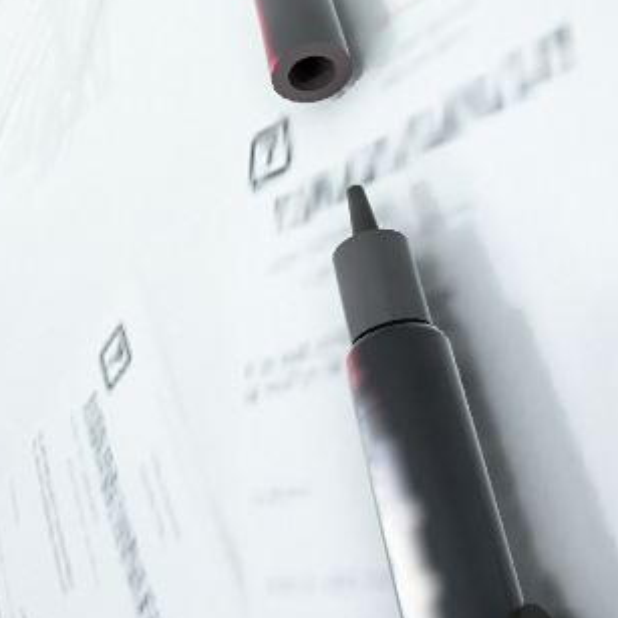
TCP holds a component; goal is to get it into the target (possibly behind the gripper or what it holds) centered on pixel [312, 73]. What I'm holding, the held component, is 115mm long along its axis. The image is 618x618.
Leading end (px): (354, 189)
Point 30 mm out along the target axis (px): (348, 204)
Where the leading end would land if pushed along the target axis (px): (319, 64)
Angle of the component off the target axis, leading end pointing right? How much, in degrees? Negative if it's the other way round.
1
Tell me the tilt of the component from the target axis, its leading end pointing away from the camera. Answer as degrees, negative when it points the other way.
3
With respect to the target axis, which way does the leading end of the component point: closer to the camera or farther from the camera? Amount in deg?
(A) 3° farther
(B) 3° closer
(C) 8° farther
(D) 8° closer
A
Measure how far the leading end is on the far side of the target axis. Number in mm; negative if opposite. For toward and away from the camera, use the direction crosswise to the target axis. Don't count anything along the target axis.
-2.0
